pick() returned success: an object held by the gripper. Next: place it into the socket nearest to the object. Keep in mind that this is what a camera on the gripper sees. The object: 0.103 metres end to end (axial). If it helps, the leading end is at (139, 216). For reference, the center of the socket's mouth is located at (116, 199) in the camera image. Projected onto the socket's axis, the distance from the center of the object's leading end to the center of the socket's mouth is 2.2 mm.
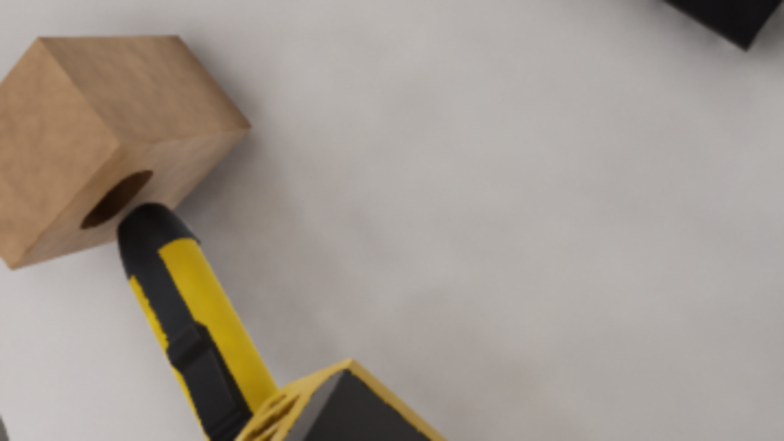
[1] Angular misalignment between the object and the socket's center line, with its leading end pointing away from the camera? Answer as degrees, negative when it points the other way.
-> 10

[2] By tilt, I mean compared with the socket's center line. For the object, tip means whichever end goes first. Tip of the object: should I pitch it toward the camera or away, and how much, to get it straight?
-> Toward, 10°

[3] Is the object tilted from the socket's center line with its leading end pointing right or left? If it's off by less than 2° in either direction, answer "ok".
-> Right
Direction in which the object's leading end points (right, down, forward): [-0.46, -0.76, 0.46]
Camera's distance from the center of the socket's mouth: 19.5 cm
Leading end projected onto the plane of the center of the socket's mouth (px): (132, 207)

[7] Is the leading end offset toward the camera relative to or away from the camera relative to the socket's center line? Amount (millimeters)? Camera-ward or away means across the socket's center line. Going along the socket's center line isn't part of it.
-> Away, 9.8 mm

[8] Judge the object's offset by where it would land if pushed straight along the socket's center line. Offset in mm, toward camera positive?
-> -9.8 mm
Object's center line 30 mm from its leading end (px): (214, 357)

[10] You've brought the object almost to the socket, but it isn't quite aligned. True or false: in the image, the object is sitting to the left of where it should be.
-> False

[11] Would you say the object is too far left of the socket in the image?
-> No
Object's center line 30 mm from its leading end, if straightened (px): (240, 348)
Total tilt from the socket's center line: 13°
